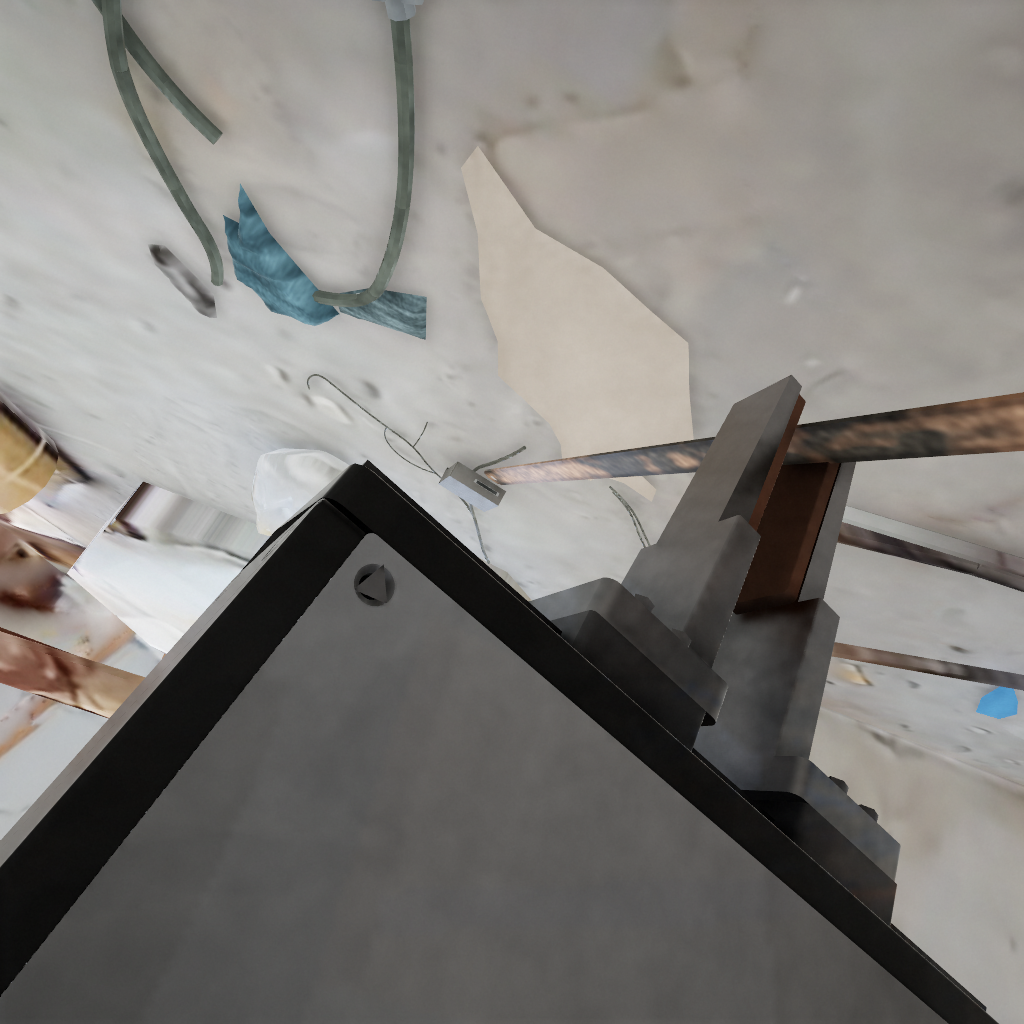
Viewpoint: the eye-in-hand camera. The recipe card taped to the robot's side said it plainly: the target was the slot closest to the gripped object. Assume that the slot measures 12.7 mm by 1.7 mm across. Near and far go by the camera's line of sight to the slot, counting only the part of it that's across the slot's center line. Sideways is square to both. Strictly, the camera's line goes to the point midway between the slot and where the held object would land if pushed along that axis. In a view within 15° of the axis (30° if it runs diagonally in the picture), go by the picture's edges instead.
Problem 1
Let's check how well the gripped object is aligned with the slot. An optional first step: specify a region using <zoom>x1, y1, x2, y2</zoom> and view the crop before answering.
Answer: <zoom>430, 430, 530, 530</zoom>
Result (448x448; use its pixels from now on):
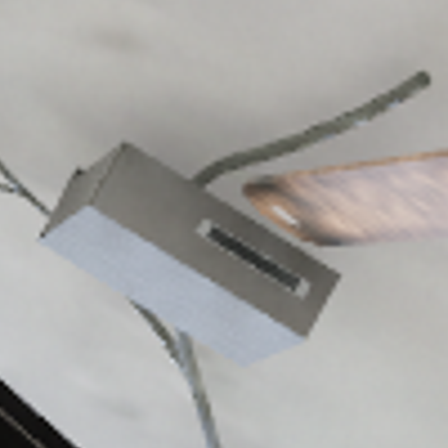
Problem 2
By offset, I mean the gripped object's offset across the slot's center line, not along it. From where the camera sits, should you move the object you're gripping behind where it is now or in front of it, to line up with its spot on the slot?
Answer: In front
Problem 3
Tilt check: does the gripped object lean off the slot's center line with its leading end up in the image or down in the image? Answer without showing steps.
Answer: up
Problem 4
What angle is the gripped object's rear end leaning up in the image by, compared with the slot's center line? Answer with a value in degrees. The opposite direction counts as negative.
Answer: -7
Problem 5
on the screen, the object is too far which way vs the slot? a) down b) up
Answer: b
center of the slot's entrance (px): (253, 258)
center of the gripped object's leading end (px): (269, 214)
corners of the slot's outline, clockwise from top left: (212, 225), (301, 280), (294, 291), (206, 236)
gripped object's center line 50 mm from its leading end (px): (405, 200)
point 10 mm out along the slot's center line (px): (277, 246)
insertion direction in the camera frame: [-0.31, 0.11, 0.95]
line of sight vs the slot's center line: 18 degrees
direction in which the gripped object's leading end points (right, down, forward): [-0.31, -0.02, 0.95]
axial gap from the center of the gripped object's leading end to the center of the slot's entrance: 2.9 mm
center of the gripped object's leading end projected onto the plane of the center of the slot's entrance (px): (263, 217)
